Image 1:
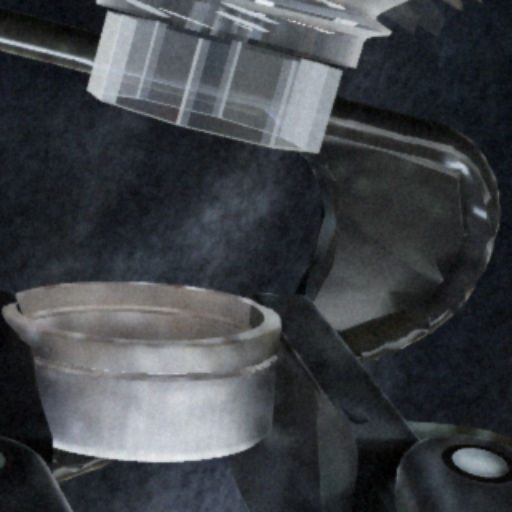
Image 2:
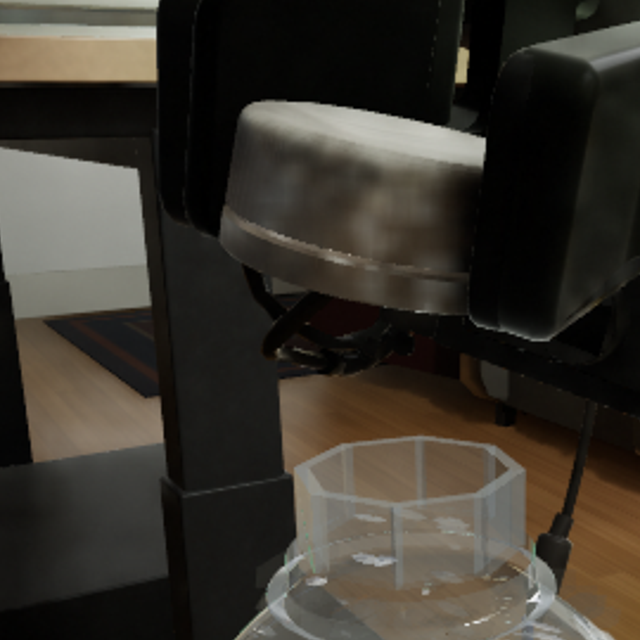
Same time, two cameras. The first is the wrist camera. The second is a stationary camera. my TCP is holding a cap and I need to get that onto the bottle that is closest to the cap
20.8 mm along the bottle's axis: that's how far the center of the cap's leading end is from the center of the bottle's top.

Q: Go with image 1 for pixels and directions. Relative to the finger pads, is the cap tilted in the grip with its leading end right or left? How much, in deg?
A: 1° left
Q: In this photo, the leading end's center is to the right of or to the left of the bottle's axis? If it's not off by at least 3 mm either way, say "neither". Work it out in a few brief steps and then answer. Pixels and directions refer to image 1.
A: Leading end at (138, 309), bottle at (200, 120)
Gap along the axis ≈ 20.8 mm
Pushed straight on, it lands at (192, 114)
Its miss has a component of 8.7 px left
Scale that way ≈ 10.26 px/mm
Offset = 8.7 / 10.26 = 0.8 mm
Answer: neither
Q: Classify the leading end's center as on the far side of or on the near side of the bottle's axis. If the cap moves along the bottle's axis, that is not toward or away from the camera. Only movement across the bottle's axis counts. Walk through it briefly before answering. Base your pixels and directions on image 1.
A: Image 1: leading end at (138, 309), bottle at (200, 120)
Image 2: leading end at (378, 266), bottle at (408, 468)
Let g be the gap along the axis, d the offset away from image 1's camera, and s the offset to the right in image 1
s ≈ -0.9 mm
In image 1 it looks 20.4 mm out along the axis: 1.0 g - 0.08 d = 20.4
In image 2 it looks -2.2 mm across the axis (right is positive): -0.27 d + 0.96 s = -2.2
Solving: g = 20.8 mm, d = 4.9 mm
Answer: far side
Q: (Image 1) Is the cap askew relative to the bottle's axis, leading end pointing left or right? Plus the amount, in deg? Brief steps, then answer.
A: Leading end at (138, 309)
10 mm back along its center line: (135, 404)
If it were straight, that would be at (113, 400)
The difference has a component of 21.9 px right
At about 9.81 px/mm, that's 21.9 / 9.81 = 2.2 mm
Its rear end leans asin(2.2 / 10) = 13° that way, so its leading end points left
Answer: 13° left
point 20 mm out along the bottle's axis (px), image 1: (146, 314)
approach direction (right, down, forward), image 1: [0.24, -0.96, -0.15]
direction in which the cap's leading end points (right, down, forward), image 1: [0.01, -0.99, -0.13]
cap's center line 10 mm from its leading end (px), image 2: (398, 155)
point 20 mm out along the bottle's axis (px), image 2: (403, 267)
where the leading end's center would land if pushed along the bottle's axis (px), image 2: (386, 484)
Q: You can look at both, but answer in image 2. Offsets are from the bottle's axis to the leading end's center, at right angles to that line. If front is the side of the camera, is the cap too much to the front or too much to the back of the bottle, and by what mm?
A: Too much to the front, 4.6 mm.
